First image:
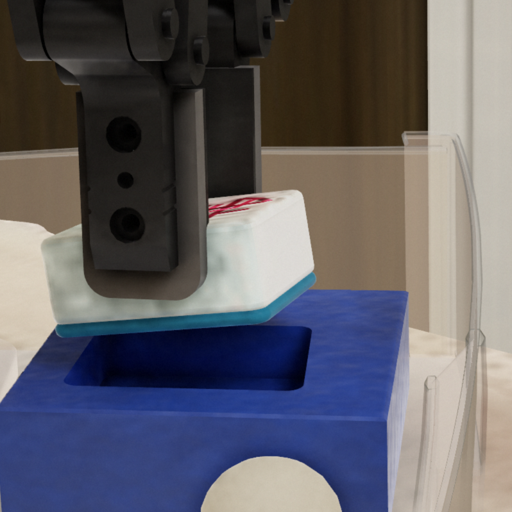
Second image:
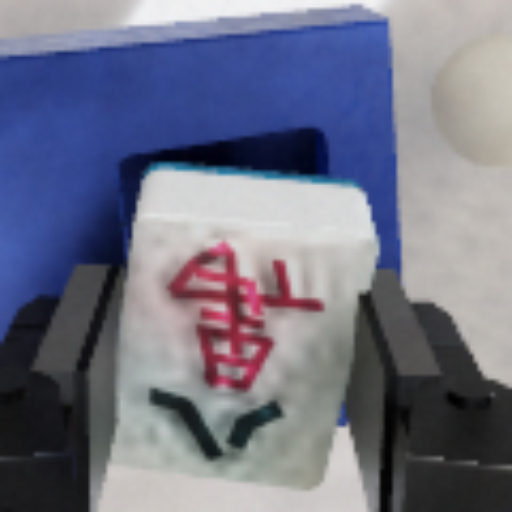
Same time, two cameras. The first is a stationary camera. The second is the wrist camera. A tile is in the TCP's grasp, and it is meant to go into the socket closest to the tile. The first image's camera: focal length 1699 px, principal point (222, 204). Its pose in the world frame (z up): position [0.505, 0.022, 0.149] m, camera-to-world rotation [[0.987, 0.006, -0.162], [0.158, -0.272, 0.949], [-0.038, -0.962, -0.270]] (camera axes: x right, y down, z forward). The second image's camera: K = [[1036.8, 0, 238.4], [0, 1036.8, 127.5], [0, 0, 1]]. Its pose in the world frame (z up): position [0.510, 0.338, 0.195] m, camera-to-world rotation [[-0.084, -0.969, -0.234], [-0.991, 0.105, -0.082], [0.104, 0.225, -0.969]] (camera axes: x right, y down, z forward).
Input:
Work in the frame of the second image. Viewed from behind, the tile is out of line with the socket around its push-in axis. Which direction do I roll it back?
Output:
Counterclockwise
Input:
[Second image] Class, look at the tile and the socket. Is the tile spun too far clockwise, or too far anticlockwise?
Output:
clockwise
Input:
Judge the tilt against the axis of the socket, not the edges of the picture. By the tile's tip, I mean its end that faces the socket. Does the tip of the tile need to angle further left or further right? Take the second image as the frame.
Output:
Further left
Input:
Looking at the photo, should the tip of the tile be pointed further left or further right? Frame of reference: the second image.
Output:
It should be pointed further left.
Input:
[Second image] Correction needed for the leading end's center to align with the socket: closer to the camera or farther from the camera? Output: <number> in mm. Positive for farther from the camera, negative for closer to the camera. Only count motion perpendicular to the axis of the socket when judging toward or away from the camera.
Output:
0
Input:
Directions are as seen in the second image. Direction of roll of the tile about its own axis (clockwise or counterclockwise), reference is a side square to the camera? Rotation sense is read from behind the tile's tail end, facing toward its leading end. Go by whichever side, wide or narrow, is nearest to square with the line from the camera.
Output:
Clockwise
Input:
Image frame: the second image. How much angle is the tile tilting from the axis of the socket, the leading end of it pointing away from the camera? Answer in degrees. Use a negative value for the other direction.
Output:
-7.2
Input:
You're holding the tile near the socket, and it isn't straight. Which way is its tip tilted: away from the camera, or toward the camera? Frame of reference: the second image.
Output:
toward
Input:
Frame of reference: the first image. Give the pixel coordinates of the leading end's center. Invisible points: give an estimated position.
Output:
(192, 310)
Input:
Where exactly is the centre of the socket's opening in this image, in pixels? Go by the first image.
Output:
(195, 354)
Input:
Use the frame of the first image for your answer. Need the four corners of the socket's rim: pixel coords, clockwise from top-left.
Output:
(102, 322), (320, 326), (300, 391), (60, 385)
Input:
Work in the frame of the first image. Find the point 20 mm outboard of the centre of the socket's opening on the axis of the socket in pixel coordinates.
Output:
(191, 256)
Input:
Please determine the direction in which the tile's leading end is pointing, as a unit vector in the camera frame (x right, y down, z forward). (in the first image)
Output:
[0.16, 0.98, 0.14]
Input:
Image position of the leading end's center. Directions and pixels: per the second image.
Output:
(235, 289)
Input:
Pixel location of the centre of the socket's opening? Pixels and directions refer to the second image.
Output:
(232, 267)
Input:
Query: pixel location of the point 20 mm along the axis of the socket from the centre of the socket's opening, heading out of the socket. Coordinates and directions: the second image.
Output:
(245, 315)
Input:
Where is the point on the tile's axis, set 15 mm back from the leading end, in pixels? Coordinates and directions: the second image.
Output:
(235, 343)
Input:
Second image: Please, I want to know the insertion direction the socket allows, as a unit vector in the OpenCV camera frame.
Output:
[-0.10, -0.23, 0.97]
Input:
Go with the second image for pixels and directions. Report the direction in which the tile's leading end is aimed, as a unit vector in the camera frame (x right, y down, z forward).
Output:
[0.00, -0.37, 0.93]
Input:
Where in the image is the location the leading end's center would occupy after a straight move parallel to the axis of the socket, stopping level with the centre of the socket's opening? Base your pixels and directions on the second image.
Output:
(229, 269)
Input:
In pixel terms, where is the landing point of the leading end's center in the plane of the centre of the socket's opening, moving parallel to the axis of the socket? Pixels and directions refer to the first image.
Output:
(194, 353)
